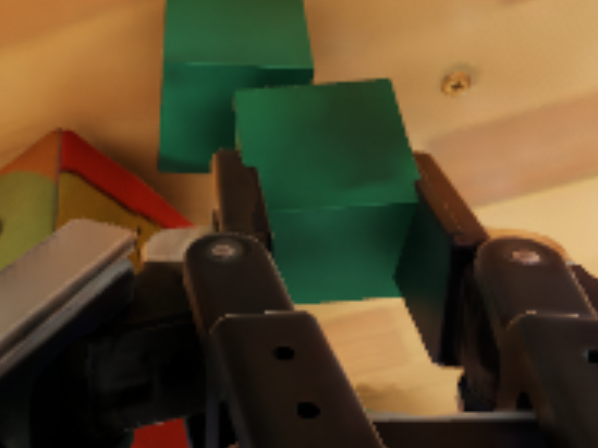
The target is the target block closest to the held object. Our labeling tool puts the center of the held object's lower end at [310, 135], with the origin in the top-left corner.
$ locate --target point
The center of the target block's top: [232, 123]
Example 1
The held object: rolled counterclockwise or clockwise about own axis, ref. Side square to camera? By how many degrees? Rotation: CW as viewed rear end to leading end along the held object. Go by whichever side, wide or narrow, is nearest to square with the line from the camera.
9° clockwise
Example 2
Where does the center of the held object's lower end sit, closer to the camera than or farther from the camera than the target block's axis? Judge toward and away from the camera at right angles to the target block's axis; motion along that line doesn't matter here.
Farther
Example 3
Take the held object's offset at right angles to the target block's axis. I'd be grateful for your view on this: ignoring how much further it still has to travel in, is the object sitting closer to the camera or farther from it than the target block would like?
farther
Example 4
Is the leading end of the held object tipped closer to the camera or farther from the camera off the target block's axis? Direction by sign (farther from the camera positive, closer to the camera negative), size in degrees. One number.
-7
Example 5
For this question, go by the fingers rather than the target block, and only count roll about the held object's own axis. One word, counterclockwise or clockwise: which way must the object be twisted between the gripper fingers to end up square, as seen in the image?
clockwise
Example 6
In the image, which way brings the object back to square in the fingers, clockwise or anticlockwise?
clockwise
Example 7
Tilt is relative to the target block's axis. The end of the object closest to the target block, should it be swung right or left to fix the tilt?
It should be swung right.
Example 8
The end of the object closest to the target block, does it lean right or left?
It leans left.
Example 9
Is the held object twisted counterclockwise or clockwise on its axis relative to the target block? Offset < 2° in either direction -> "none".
Counterclockwise
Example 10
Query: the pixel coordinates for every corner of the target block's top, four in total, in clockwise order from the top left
[161, 61], [316, 68], [297, 179], [156, 174]
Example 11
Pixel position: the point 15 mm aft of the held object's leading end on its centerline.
[321, 195]
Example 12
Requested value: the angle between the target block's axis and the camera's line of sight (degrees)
41
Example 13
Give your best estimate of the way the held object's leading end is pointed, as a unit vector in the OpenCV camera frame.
[-0.04, -0.71, 0.71]
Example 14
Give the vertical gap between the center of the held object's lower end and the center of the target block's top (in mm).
3
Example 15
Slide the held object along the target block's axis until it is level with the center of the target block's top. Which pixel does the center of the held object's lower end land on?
[308, 124]
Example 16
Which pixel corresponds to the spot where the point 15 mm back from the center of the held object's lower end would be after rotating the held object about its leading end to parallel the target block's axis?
[318, 189]
